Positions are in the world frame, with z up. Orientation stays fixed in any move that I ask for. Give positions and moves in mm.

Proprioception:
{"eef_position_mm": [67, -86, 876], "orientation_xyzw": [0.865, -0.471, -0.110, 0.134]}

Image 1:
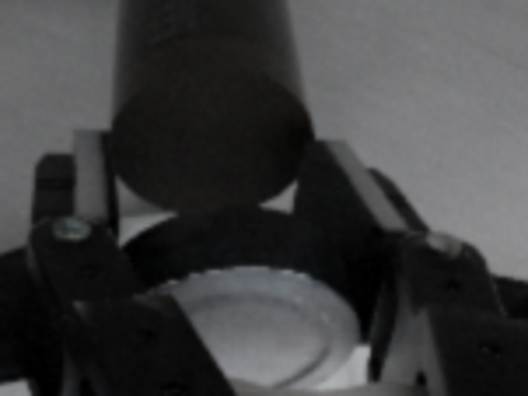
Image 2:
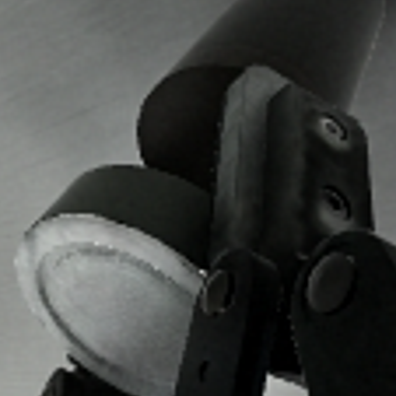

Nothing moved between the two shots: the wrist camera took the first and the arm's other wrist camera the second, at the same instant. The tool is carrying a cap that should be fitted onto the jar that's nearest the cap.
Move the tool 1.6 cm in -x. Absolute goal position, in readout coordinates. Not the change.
[51, -86, 876]
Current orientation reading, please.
[0.865, -0.471, -0.110, 0.134]
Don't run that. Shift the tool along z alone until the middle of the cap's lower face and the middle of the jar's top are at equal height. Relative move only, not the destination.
[0, 0, -33]
